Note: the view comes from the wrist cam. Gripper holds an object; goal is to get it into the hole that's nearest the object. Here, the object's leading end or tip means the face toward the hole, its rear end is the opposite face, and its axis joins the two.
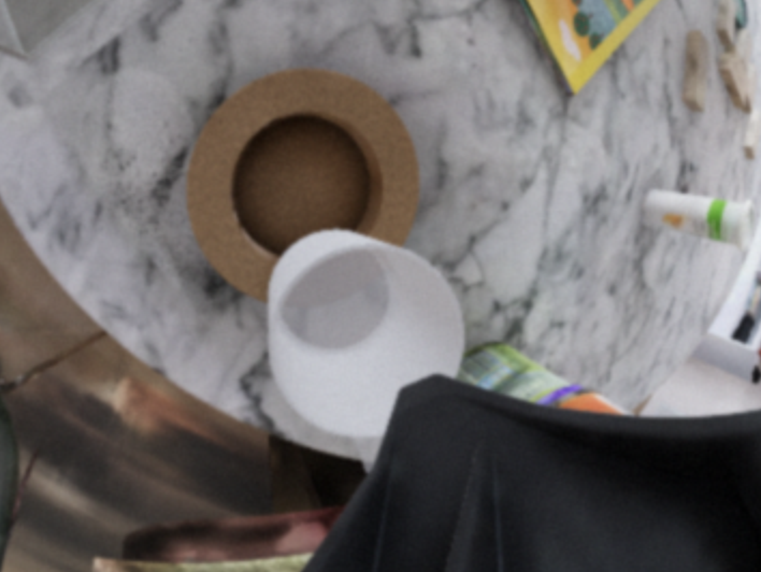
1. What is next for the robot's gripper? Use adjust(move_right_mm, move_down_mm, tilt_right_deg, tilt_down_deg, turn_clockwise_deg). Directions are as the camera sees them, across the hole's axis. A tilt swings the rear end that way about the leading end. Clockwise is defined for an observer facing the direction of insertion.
adjust(-5.0, -34.9, 5, 7, 0)
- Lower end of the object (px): (334, 295)
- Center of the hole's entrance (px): (309, 191)
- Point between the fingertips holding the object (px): (426, 388)
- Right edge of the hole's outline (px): (383, 185)
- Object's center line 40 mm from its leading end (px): (362, 337)
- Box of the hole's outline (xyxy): [231, 111, 382, 267]
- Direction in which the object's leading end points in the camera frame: [-0.41, -0.13, 0.90]
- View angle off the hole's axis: 12 deg
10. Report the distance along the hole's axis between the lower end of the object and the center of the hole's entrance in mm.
Unclear from nearly end-on: probably 0 to 12 mm. A look from the side would help.
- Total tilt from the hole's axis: 8 deg
